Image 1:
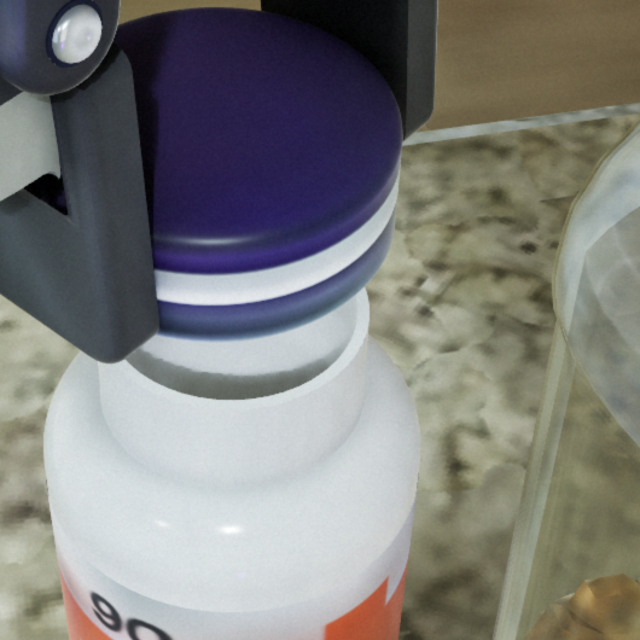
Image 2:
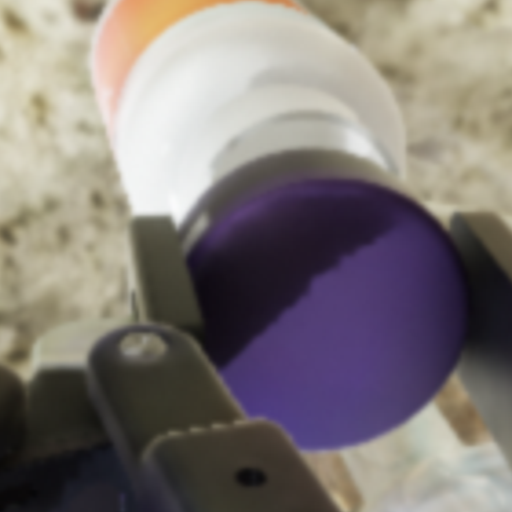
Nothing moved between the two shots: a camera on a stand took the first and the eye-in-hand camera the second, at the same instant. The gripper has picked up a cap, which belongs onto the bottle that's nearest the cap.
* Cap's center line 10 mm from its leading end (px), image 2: (317, 309)
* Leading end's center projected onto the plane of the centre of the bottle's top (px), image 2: (271, 227)
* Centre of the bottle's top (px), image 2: (299, 212)
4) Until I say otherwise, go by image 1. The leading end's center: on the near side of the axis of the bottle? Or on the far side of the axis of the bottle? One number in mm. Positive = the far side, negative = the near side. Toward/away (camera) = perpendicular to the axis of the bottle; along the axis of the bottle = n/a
-4.7
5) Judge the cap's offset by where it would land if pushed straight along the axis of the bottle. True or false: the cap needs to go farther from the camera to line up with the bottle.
True
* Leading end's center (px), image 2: (301, 277)
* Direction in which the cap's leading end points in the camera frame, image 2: [-0.06, -0.28, 0.96]
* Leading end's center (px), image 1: (217, 215)
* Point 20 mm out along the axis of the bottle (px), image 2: (334, 264)
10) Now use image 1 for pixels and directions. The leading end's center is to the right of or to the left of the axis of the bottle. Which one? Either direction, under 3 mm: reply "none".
none
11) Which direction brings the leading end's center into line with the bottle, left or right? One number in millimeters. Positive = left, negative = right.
-1.6
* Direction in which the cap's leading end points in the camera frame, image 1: [-0.02, 0.67, 0.74]
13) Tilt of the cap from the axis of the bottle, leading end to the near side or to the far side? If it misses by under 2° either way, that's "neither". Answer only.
neither
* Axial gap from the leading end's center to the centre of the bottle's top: 19.0 mm
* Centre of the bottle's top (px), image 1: (232, 306)
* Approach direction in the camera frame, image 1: [-0.03, 0.68, 0.73]
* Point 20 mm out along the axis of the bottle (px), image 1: (230, 181)
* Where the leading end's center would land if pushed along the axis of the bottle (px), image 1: (219, 334)
